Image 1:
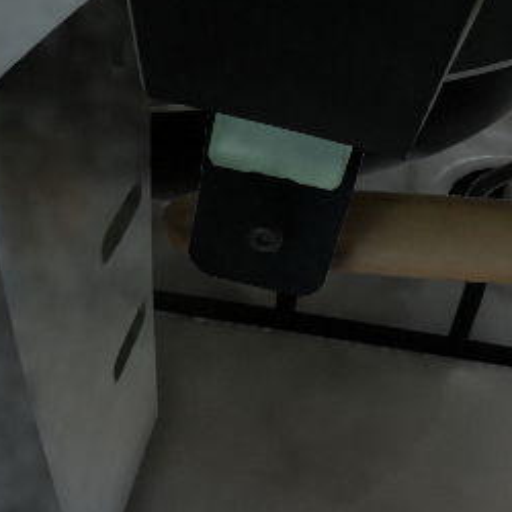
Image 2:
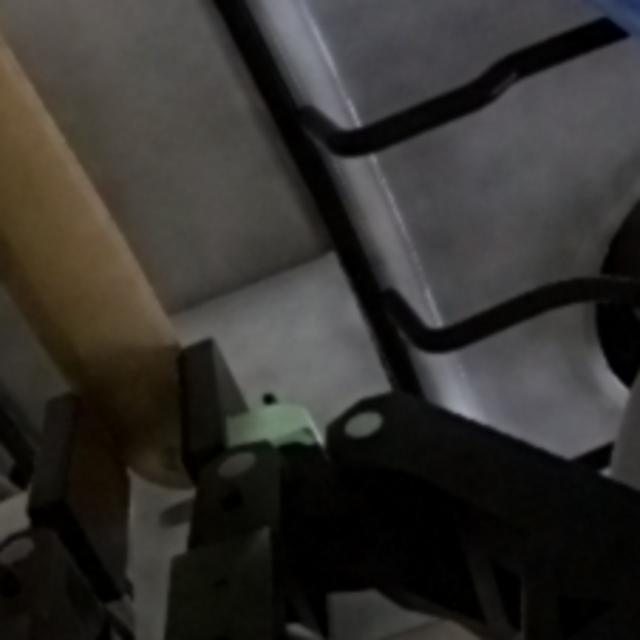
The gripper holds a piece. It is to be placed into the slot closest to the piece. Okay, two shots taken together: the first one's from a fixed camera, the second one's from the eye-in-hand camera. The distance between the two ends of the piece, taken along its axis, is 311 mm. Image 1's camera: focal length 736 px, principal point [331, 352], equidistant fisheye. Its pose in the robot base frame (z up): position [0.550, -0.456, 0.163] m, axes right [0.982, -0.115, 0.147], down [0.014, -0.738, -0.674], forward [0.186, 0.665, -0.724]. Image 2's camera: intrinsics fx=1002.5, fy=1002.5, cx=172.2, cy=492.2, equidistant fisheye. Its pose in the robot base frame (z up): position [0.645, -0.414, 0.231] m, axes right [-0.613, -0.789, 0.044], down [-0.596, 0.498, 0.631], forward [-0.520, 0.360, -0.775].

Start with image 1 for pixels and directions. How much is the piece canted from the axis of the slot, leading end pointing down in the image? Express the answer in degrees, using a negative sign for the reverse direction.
8.3

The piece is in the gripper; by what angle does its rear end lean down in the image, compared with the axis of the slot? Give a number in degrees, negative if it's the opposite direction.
-8.3

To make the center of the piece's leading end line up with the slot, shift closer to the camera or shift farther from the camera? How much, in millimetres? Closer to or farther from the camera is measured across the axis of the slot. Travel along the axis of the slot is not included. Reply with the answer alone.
1.2 mm farther

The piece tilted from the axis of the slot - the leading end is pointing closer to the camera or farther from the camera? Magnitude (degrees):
6.9° farther

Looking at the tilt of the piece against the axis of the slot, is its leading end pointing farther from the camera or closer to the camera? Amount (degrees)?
6.9° farther
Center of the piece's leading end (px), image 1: [167, 220]
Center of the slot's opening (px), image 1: [122, 220]
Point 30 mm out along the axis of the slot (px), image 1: [279, 249]
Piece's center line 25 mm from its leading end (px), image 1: [302, 225]
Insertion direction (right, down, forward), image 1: [-0.98, -0.20, -0.01]
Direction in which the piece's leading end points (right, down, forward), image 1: [-0.99, -0.07, 0.12]
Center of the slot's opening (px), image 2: [208, 503]
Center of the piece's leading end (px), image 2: [192, 477]
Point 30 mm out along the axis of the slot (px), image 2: [145, 388]
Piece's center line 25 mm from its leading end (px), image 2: [139, 393]
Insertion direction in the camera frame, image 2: [0.40, 0.70, 0.59]
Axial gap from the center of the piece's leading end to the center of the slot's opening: 8.8 mm
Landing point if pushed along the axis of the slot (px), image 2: [209, 509]
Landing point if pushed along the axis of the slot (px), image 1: [122, 212]
